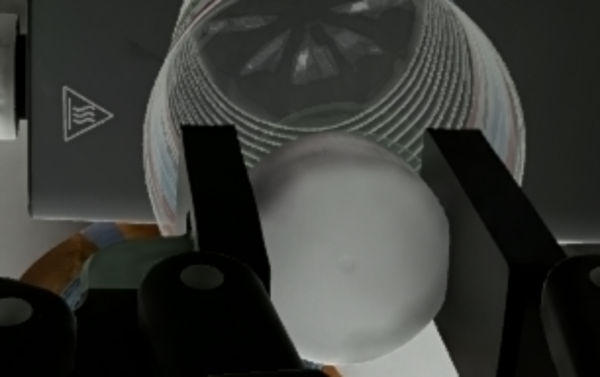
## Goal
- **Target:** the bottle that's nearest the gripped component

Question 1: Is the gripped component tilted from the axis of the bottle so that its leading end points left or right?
Left
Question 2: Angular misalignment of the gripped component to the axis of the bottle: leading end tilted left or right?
Left
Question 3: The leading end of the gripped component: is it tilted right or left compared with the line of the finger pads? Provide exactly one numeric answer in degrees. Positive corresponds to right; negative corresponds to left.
-0.2
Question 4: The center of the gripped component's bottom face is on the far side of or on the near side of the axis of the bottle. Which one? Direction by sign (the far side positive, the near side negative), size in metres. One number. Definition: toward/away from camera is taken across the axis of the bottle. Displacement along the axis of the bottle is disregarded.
-0.0043
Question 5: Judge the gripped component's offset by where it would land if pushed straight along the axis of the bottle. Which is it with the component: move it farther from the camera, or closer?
Move it farther from the camera, 4.3 mm.
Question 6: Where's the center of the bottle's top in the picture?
[345, 230]
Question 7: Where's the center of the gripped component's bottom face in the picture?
[330, 235]
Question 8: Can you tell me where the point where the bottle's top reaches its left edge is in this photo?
[244, 244]
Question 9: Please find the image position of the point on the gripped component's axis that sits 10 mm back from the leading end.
[345, 261]
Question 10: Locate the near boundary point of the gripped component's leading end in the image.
[314, 133]
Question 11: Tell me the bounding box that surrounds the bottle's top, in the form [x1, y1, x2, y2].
[243, 132, 449, 325]
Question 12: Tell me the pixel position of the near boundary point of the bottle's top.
[331, 133]
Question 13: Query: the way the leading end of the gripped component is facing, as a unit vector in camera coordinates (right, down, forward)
[-0.06, -0.17, 0.98]
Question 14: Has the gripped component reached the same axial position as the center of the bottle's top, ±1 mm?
No
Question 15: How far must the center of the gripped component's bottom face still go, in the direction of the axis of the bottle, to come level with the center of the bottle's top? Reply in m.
0.0124 m
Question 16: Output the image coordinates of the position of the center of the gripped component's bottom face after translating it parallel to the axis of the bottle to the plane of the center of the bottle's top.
[325, 203]
